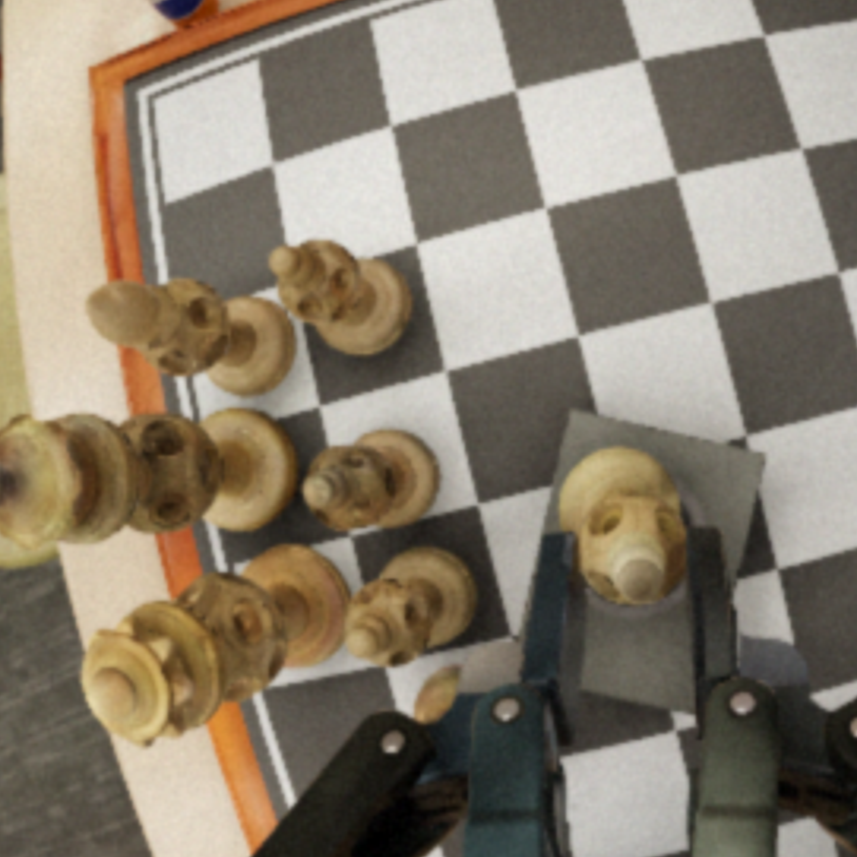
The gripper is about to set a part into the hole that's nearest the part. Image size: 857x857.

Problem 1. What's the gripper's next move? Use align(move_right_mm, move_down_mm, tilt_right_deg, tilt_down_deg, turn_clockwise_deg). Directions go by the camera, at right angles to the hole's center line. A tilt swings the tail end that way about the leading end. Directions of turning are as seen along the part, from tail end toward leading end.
align(3.8, 9.6, -4, -8, 0)

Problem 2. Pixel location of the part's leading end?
[617, 506]

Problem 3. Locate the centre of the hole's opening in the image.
[633, 543]

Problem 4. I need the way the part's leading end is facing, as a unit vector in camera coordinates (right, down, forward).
[-0.05, -0.12, 0.99]

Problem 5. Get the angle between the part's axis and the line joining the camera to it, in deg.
11.8

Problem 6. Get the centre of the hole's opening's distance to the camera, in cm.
21.6 cm

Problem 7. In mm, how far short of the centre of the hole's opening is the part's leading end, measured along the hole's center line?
Unclear when looking along the axis: probably 0 to 19 mm. A look from the side would settle it.

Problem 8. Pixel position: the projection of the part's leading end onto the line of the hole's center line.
[633, 545]

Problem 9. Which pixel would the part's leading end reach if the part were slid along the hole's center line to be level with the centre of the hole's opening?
[617, 504]
